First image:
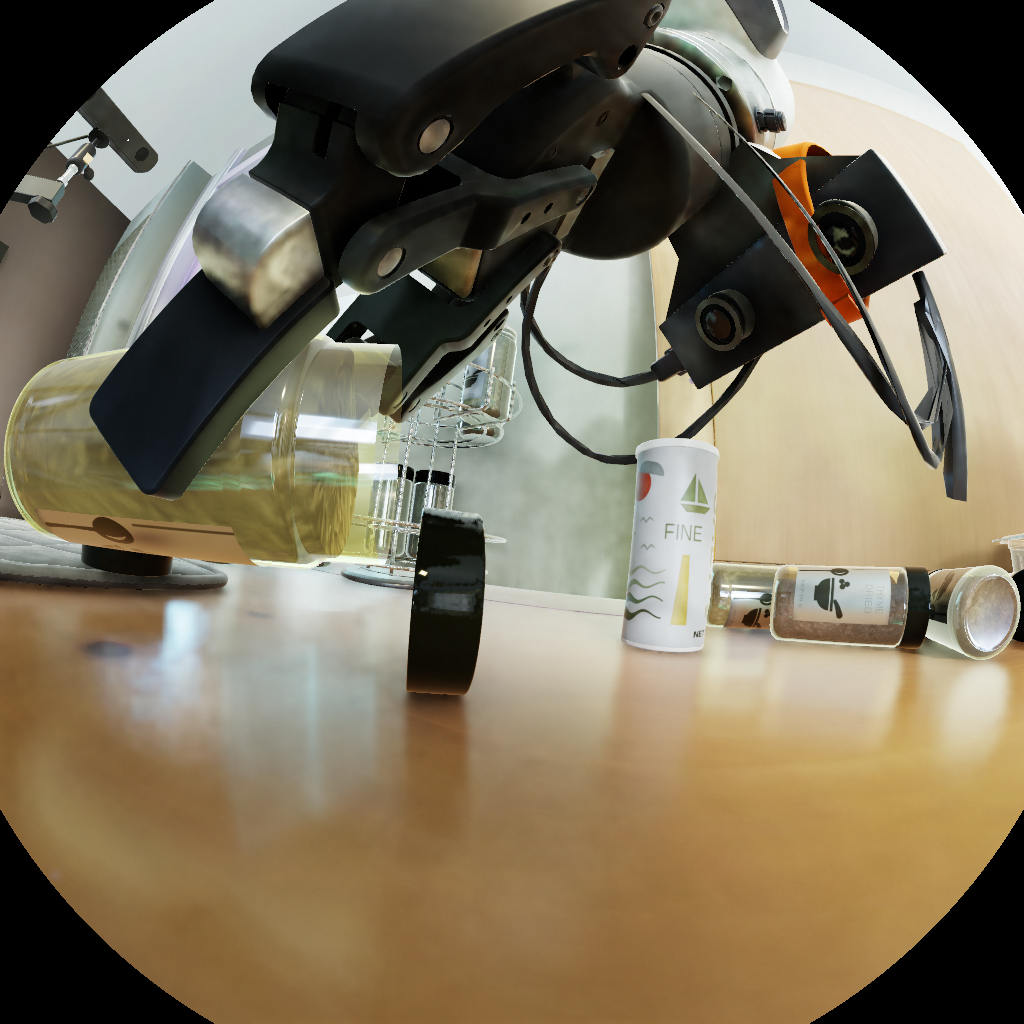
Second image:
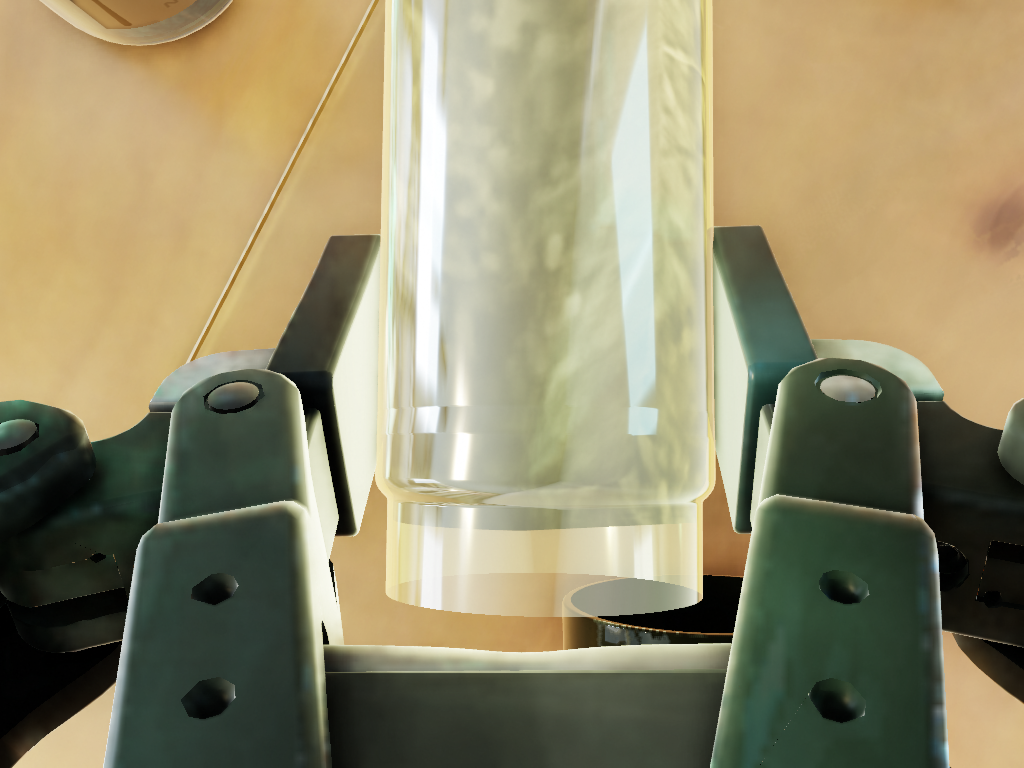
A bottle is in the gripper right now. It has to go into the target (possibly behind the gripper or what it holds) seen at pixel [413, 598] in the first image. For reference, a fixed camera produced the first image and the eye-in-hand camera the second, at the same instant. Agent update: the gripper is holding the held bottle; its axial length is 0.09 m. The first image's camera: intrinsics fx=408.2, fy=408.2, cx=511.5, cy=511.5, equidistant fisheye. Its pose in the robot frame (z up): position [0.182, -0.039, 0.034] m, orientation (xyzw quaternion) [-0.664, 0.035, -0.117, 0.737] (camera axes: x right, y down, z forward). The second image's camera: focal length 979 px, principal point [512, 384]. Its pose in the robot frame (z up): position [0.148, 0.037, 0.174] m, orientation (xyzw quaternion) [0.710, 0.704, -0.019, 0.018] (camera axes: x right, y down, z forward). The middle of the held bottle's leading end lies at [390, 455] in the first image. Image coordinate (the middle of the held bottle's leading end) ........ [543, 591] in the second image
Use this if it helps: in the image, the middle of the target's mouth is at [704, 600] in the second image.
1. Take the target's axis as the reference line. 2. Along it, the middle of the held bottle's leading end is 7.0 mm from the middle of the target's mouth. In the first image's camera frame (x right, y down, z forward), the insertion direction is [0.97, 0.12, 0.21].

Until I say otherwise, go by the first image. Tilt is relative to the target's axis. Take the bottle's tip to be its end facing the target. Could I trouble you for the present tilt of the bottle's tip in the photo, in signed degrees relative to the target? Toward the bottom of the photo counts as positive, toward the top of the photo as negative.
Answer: -4°
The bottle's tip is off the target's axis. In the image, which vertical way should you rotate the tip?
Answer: Down
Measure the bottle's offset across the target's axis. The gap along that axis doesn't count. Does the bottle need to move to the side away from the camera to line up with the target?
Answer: Yes
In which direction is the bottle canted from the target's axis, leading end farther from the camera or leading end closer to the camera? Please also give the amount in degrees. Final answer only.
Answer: 1° closer
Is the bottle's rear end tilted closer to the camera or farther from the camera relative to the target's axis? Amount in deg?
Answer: 1° farther
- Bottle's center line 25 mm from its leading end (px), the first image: [263, 450]
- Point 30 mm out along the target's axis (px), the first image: [292, 582]
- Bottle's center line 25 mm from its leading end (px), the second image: [544, 395]
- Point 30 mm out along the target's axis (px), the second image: [703, 405]
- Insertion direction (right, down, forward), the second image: [0.01, 1.00, -0.01]
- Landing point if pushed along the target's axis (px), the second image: [543, 646]
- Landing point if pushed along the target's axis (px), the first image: [427, 460]
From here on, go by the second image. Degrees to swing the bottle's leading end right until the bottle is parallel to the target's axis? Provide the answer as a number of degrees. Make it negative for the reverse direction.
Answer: 1
